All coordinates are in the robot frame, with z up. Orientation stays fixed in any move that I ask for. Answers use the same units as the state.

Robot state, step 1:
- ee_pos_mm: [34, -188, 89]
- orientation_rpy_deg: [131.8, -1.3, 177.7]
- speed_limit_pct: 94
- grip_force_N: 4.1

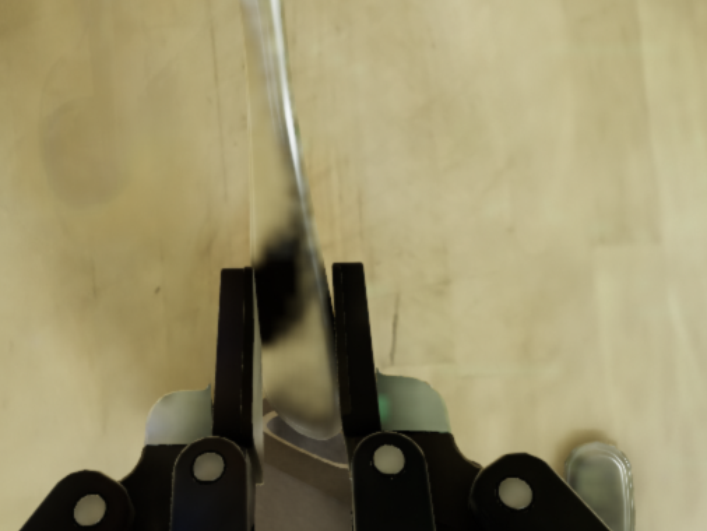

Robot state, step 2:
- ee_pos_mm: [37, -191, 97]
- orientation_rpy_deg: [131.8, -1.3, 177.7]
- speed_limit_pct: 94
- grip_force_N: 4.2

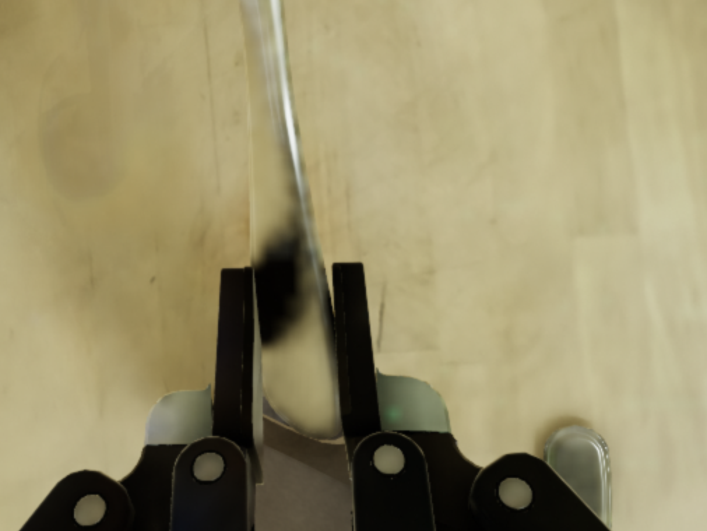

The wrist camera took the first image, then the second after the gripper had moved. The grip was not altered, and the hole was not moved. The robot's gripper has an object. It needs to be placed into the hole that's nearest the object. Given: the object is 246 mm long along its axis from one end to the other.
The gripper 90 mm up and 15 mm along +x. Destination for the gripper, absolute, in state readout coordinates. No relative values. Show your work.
Now at [37, -191, 97]
Move by [15, 0, 90]
x: 37 + 15 = 52
y: -191 + 0 = -191
z: 97 + 90 = 187
Answer: [52, -191, 187]
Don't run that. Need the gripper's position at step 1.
[34, -188, 89]
